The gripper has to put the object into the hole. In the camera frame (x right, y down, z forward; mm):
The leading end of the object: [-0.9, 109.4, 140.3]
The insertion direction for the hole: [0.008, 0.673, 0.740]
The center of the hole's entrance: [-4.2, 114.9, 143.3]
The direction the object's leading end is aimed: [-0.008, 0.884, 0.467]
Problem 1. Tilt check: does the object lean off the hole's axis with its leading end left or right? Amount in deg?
1 degree left
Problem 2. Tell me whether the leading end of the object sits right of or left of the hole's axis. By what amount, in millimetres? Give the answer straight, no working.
3.3 mm right
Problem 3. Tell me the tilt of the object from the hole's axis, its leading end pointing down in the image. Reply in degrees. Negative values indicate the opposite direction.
20
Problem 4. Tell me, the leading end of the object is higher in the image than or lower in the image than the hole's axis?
Higher
